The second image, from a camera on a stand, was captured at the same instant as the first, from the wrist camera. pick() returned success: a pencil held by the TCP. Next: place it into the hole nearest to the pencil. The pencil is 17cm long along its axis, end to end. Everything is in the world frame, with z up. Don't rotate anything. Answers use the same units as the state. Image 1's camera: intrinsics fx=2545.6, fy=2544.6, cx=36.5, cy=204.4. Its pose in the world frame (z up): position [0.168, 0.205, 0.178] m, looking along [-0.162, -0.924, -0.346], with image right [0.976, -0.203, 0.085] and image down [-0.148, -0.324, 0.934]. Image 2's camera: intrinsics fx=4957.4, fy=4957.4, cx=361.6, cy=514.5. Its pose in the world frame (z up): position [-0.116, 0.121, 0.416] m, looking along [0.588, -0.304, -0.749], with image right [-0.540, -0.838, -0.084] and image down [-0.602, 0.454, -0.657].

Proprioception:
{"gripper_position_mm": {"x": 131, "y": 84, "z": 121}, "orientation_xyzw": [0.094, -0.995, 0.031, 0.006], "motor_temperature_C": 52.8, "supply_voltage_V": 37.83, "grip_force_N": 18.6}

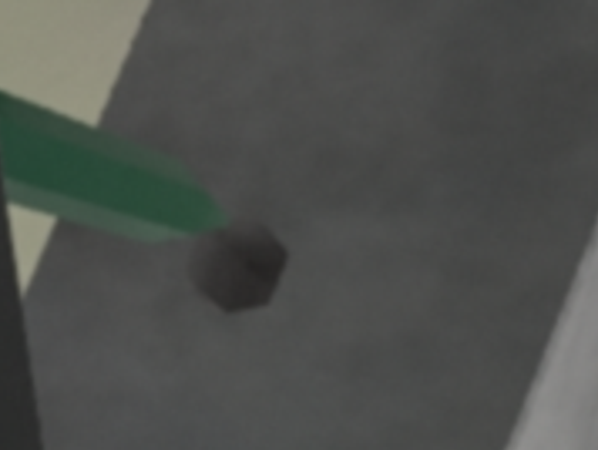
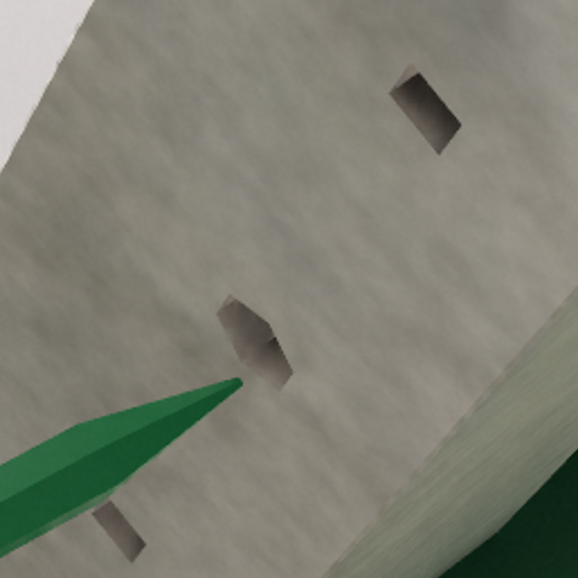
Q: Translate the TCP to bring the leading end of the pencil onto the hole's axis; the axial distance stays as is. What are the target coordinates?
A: {"x": 131, "y": 84, "z": 124}

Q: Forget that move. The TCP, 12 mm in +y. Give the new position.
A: {"x": 131, "y": 96, "z": 121}
